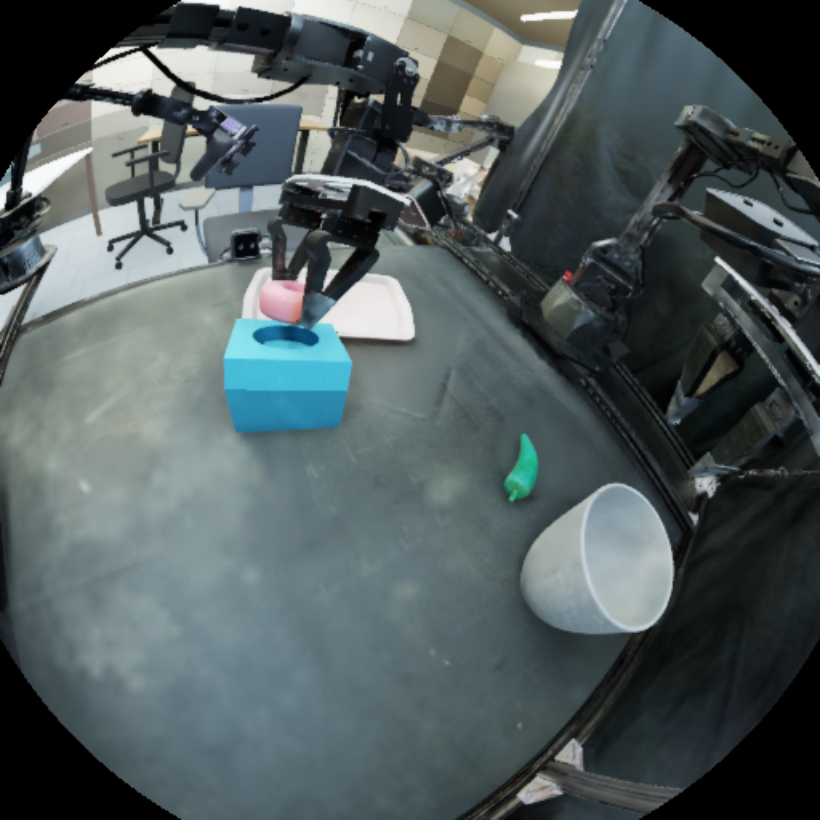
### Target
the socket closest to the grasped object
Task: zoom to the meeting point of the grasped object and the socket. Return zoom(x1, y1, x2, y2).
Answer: zoom(220, 250, 390, 420)
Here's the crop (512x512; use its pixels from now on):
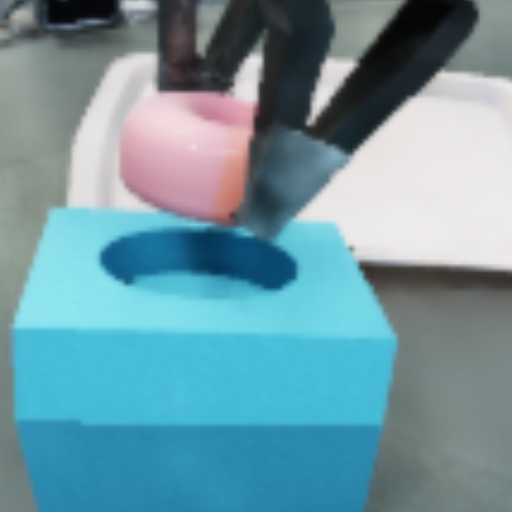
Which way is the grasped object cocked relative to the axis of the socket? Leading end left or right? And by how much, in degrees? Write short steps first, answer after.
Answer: Leading end at (208,197)
20 mm back along its center line: (222,133)
If it were straight, that would be at (216,131)
The difference has a component of 6.8 px right
At about 3.39 px/mm, that's 6.8 / 3.39 = 2.0 mm
Its back end leans asin(2.0 / 20) = 6° that way, so its leading end points left
Answer: Left, 6°
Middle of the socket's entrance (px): (199,260)
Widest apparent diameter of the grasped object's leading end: 169 px
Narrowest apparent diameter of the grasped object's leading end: 57 px
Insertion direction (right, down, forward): [-0.24, 0.84, 0.48]
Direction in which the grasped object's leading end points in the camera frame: [-0.34, 0.81, 0.48]
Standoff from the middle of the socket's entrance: 20.0 mm
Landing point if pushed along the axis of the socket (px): (201,260)
